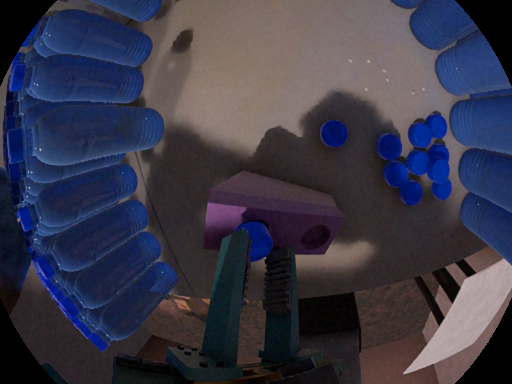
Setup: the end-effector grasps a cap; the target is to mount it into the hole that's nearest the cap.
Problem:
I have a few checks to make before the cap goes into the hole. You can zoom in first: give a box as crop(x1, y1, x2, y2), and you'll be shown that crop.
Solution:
crop(210, 180, 310, 280)
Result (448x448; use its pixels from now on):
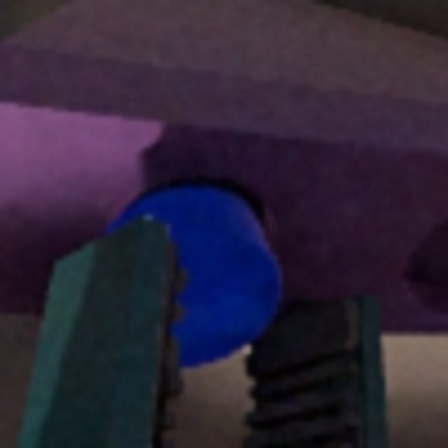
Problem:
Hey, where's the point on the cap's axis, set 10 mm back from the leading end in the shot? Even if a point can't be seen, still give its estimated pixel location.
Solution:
(194, 295)
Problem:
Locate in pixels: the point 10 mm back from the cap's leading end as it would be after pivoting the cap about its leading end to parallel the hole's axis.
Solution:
(186, 298)
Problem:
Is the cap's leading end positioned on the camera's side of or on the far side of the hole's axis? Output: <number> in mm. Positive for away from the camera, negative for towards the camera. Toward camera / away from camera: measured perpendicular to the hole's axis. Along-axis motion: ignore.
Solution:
-3.4
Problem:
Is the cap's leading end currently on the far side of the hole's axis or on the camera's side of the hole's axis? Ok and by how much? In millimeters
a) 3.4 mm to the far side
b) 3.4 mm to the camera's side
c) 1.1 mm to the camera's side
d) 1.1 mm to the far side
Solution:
b
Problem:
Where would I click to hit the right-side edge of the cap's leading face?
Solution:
(260, 233)
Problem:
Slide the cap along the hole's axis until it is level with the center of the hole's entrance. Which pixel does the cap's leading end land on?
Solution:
(174, 232)
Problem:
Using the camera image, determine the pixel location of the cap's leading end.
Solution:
(178, 256)
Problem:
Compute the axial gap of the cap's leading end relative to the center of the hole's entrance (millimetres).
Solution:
6.2 mm
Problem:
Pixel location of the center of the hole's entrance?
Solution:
(192, 244)
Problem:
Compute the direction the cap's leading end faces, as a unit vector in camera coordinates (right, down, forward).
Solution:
[-0.27, -0.45, 0.85]
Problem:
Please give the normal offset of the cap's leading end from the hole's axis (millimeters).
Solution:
4.4 mm
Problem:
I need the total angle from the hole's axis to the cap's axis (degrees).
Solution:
8 degrees
